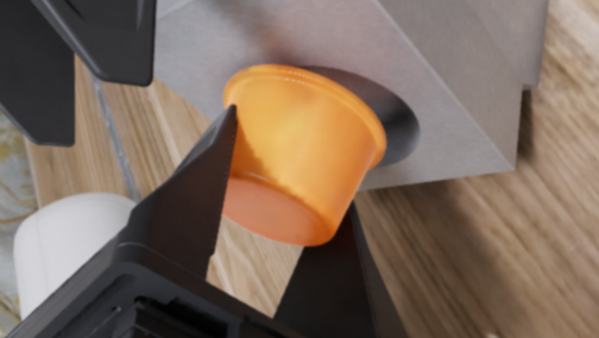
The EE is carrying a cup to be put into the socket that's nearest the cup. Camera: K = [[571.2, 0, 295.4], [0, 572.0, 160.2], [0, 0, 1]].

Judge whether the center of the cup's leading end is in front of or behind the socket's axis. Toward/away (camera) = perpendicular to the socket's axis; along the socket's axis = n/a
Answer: in front
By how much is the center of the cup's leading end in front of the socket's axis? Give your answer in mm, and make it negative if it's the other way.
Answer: 2
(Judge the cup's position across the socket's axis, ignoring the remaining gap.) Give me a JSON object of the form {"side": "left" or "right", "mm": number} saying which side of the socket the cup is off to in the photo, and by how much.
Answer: {"side": "left", "mm": 10}
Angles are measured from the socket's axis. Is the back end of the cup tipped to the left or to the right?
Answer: left
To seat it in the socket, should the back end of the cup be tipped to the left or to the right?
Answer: right
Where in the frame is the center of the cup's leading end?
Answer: (303, 122)
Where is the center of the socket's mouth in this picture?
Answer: (331, 123)
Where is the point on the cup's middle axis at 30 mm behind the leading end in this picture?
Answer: (274, 192)
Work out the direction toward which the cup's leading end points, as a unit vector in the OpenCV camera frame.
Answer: [0.34, -0.82, 0.46]
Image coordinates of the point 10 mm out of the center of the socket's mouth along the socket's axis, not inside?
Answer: (325, 145)
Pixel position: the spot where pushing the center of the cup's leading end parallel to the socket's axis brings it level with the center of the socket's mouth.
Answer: (306, 113)
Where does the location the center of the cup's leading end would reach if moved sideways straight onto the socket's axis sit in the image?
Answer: (329, 132)
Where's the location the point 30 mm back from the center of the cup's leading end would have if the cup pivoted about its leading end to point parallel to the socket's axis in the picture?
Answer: (282, 195)
